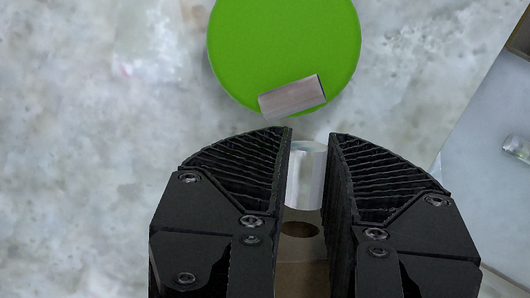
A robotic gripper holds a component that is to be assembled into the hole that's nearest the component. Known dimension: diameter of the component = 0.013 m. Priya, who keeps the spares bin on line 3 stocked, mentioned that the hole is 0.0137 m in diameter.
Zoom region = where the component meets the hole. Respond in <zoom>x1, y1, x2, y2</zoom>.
<zoom>240, 120, 380, 260</zoom>
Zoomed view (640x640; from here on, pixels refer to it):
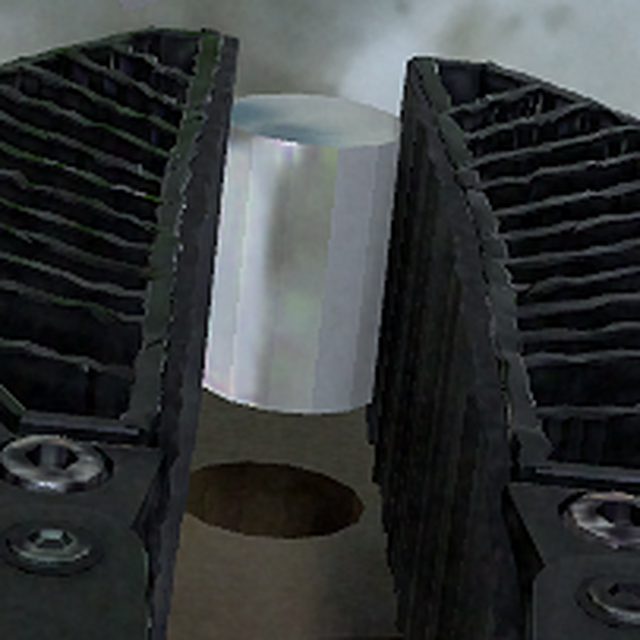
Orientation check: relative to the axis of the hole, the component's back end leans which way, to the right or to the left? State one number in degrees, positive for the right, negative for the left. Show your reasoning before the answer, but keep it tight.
Leading end at [287, 383]
10 mm back along its center line: [301, 245]
If it were straight, that would be at [299, 245]
The difference has a component of 1.3 px to the right
At about 14.8 px/mm, that's 1.3 / 14.8 = 0.1 mm
Its back end leans asin(0.1 / 10) = 1° that way, so its leading end points to the left
Answer: 1
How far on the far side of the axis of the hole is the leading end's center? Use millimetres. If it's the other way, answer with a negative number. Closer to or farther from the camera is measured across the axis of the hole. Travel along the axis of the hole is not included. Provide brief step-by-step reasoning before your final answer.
Leading end at [287, 383], hole at [268, 498]
Gap along the axis ≈ 9.6 mm
Pushed straight in, it lands at [275, 512]
Its miss has a component of 13.2 px nearer to the camera
Scale that way ≈ 5.63 px/mm
Offset = 13.2 / 5.63 = 2.3 mm
Answer: -2.3
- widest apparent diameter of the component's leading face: 189 px
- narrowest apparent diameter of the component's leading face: 65 px
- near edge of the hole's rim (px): [264, 538]
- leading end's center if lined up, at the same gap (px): [280, 371]
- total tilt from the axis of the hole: 1°
